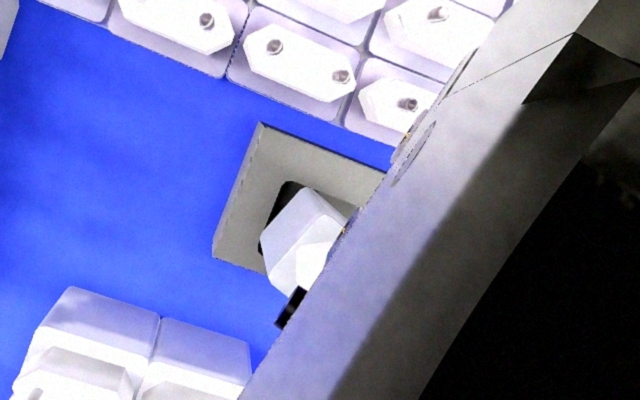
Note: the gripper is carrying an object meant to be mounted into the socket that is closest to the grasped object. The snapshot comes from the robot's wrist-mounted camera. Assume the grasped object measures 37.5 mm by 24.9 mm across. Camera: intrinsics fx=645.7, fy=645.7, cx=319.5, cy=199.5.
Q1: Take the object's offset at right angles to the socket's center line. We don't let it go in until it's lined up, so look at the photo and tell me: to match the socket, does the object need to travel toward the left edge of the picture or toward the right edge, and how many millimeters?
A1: Toward the right edge, 2.0 mm
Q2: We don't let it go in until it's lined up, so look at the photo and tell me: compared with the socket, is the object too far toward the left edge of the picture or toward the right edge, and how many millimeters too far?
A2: Toward the left edge, 2.0 mm
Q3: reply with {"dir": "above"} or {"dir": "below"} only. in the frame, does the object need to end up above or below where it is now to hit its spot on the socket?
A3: {"dir": "above"}
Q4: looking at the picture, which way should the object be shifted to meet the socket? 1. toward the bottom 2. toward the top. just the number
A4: 2
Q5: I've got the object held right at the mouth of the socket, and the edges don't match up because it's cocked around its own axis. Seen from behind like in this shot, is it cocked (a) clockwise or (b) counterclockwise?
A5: a
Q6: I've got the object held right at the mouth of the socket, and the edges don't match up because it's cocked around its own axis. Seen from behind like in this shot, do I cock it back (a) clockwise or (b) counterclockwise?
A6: b
